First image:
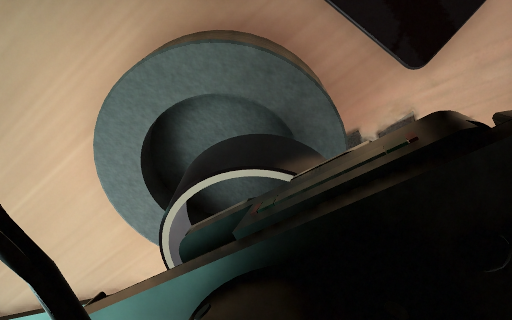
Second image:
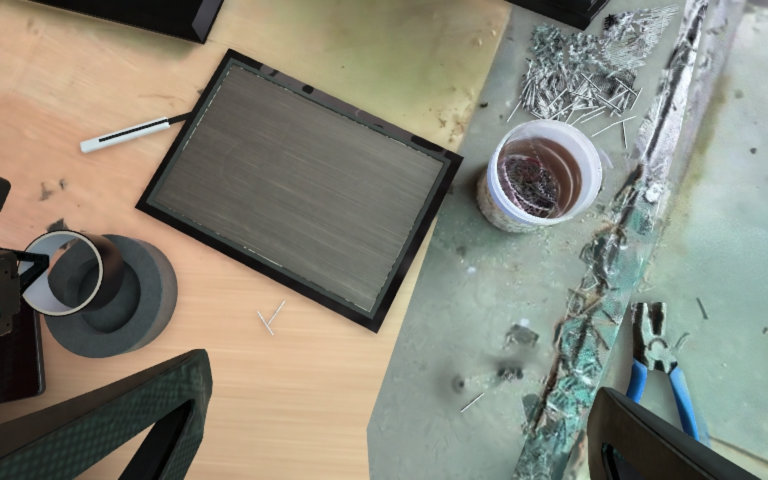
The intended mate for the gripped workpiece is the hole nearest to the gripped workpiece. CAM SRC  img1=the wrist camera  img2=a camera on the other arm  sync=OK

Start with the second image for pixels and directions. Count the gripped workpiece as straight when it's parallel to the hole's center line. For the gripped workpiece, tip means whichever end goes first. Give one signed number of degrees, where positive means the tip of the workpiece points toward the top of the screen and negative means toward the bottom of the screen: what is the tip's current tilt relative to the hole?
3
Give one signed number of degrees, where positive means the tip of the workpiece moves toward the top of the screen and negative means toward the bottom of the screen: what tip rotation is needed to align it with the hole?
-3
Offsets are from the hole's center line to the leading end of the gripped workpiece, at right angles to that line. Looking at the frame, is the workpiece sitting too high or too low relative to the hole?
Too high
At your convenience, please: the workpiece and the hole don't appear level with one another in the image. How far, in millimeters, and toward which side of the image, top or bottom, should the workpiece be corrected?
Toward the bottom, 23.2 mm
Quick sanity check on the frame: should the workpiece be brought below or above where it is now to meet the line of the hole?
Below
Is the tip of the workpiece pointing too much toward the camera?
No
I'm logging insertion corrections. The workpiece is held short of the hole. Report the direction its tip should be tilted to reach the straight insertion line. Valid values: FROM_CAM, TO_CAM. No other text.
TO_CAM
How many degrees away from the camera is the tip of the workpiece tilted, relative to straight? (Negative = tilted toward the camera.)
2°
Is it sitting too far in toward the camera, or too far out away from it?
Too far out away from it
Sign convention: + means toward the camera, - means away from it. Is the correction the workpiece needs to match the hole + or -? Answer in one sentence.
The correction is +.
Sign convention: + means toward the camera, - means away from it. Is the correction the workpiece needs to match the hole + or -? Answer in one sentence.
The correction is +.
